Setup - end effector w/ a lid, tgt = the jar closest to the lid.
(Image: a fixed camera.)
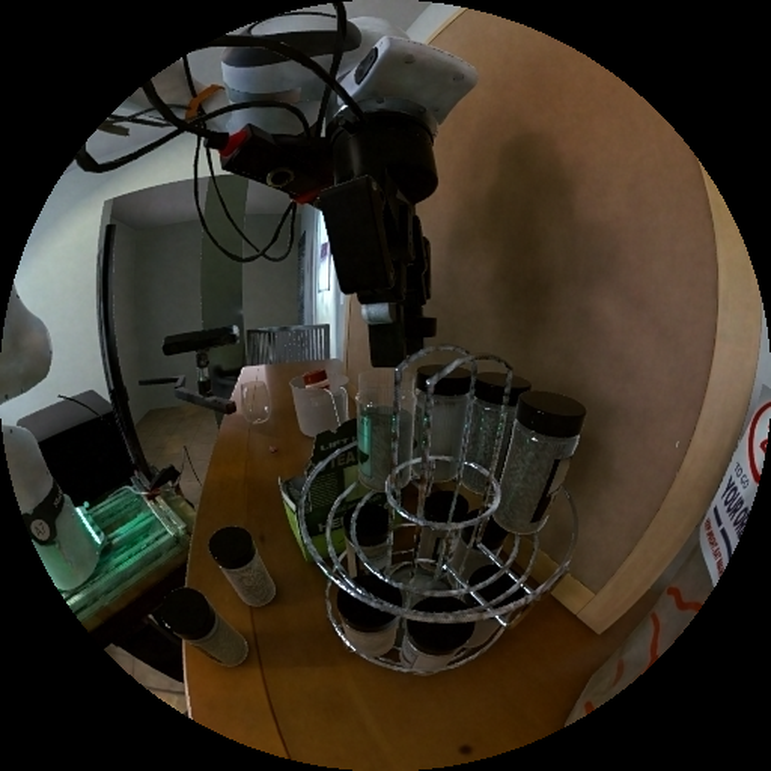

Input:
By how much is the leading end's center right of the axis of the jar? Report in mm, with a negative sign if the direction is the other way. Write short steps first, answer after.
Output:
Leading end at [404, 333], jar at [386, 394]
Gap along the axis ≈ 44.6 mm
Pushed straight on, it lands at [401, 395]
Its miss has a component of 15.7 px right
Scale that way ≈ 1.38 px/mm
Offset = 15.7 / 1.38 = 11.4 mm
Final answer: 11.4
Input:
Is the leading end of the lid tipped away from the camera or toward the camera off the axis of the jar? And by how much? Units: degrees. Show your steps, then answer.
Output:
If it were straight, the lid would be seen about 84° from end-on
It's seen about 84° from end-on
Its top leans 84 - 84 = 0°
Final answer: 0 deg
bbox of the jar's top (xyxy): [356, 385, 416, 405]
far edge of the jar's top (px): [387, 385]
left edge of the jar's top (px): [356, 393]
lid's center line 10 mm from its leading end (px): [404, 319]
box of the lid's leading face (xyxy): [371, 330, 436, 337]
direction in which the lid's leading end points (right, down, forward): [-0.03, 0.95, 0.30]
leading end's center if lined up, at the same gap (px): [387, 333]
